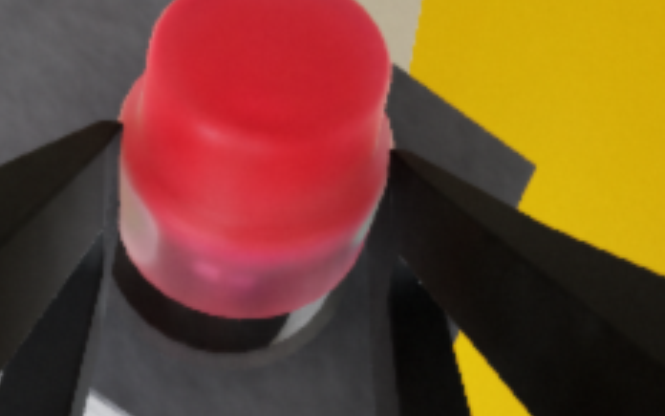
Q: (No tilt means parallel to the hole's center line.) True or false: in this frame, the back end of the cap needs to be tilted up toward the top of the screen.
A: False

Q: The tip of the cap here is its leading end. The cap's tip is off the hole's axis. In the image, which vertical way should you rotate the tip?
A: Up

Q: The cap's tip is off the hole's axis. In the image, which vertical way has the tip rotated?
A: Down

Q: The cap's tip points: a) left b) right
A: b

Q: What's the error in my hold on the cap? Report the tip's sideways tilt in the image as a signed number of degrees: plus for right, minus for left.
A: 10°
